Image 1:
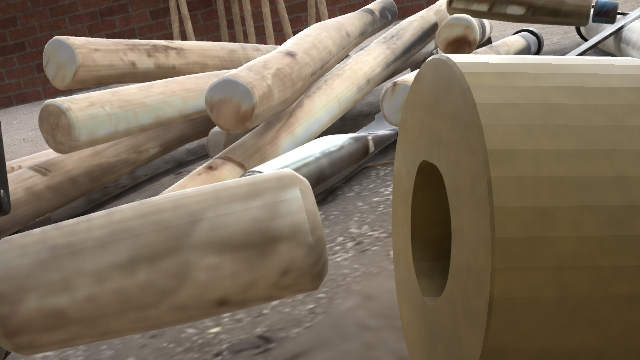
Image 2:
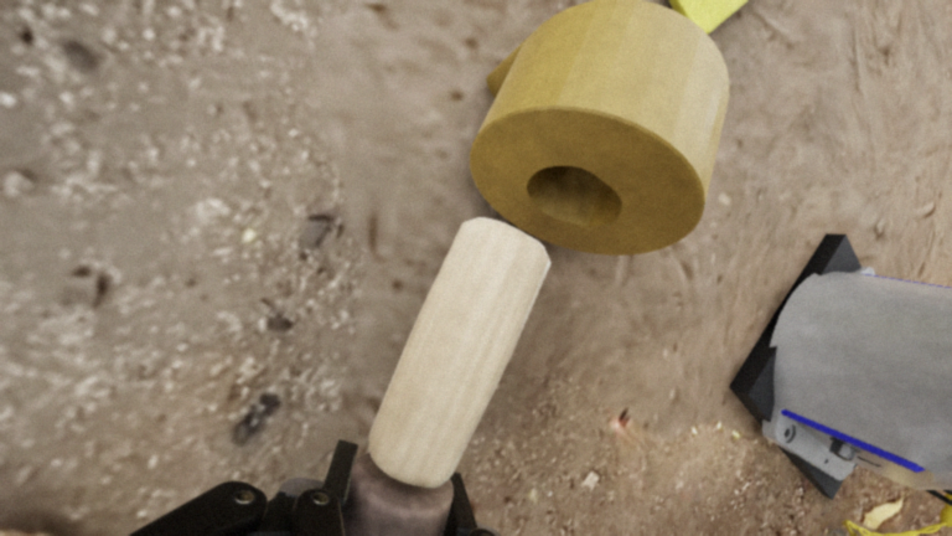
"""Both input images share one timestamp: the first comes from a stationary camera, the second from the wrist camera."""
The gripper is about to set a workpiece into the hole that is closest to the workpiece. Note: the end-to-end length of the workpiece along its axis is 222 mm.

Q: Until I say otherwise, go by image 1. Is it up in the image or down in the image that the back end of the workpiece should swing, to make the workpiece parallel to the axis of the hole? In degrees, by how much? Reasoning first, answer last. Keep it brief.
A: Leading end at [317, 223]
50 mm back along its center line: [151, 265]
If it were straight, that would be at [148, 225]
The difference has a component of 40.5 px down in the image
At about 3.46 px/mm, that's 40.5 / 3.46 = 11.7 mm
Its back end leans asin(11.7 / 50) = 14° that way, so its leading end points up in the image
Answer: 14 degrees up

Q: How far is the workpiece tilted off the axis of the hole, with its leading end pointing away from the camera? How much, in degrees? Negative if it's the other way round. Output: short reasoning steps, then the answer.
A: If it were straight, the workpiece would be seen about 84° from end-on
It's seen about 81° from end-on
Its back end leans 84 - 81 = 3° towards the camera, so its leading end points away from the camera
Answer: 3

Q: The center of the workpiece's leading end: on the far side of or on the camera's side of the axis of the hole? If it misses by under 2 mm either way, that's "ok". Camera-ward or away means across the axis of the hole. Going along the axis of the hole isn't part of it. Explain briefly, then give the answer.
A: Image 1: leading end at [317, 223], hole at [428, 230]
Image 2: leading end at [507, 232], hole at [572, 198]
Let g be the gap along the axis, d the offset away from image 1's camera, and s the offset downward in image 1
s ≈ -2.4 mm
In image 1 it looks 32.9 mm out along the axis: 0.96 g + 0.27 d = 32.9
In image 2 it looks -18.8 mm across the axis (right is positive): -0.95 d - 0.31 s = -18.8
Solving: g = 28.5 mm, d = 20.6 mm
Answer: Far side
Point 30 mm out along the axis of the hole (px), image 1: [319, 231]
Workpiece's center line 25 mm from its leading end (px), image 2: [483, 292]
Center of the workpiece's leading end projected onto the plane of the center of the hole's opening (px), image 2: [532, 173]
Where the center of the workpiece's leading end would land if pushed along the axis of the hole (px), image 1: [410, 222]
